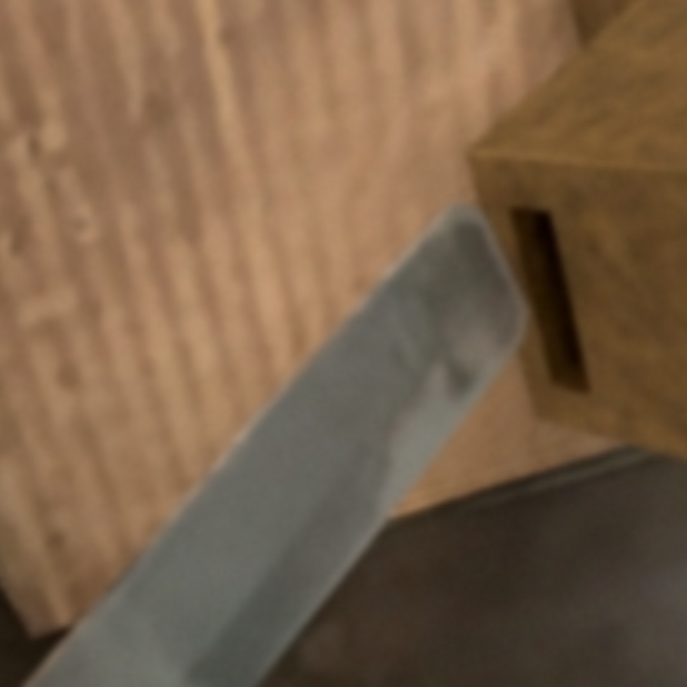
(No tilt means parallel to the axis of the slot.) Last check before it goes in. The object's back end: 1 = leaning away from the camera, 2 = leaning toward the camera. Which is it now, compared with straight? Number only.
2
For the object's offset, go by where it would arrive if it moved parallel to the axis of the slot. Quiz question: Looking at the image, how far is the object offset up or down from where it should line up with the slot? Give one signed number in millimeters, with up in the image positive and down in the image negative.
+9 mm
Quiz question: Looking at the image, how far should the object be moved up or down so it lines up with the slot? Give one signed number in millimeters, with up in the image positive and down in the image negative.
-9 mm
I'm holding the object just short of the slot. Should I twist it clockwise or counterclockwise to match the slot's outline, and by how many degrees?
Clockwise, 7.8 degrees.
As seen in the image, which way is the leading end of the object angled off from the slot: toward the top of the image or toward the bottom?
top
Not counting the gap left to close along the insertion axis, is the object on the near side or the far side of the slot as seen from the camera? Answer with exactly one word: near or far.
near
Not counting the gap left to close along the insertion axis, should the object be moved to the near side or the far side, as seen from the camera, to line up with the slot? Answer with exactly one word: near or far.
far
